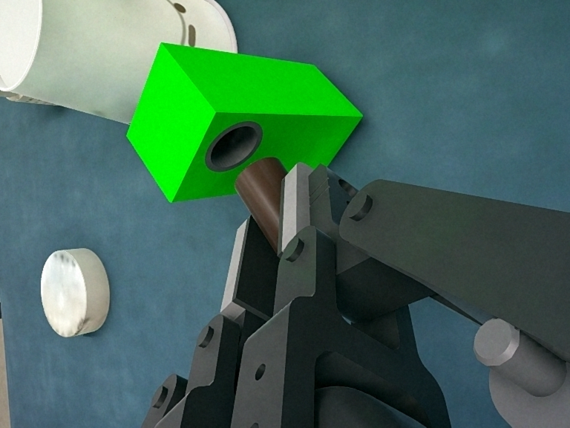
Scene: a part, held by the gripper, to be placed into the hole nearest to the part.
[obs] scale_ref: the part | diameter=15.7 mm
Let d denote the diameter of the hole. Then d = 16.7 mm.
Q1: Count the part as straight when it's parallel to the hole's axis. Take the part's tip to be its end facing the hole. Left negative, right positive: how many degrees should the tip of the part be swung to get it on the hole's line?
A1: -4°
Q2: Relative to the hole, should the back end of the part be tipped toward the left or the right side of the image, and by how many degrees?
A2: Toward the right side, 4 degrees
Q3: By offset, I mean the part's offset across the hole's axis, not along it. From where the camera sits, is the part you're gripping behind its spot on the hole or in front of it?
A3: In front
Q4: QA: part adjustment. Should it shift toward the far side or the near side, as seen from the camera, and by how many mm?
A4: Far side, 0.9 mm
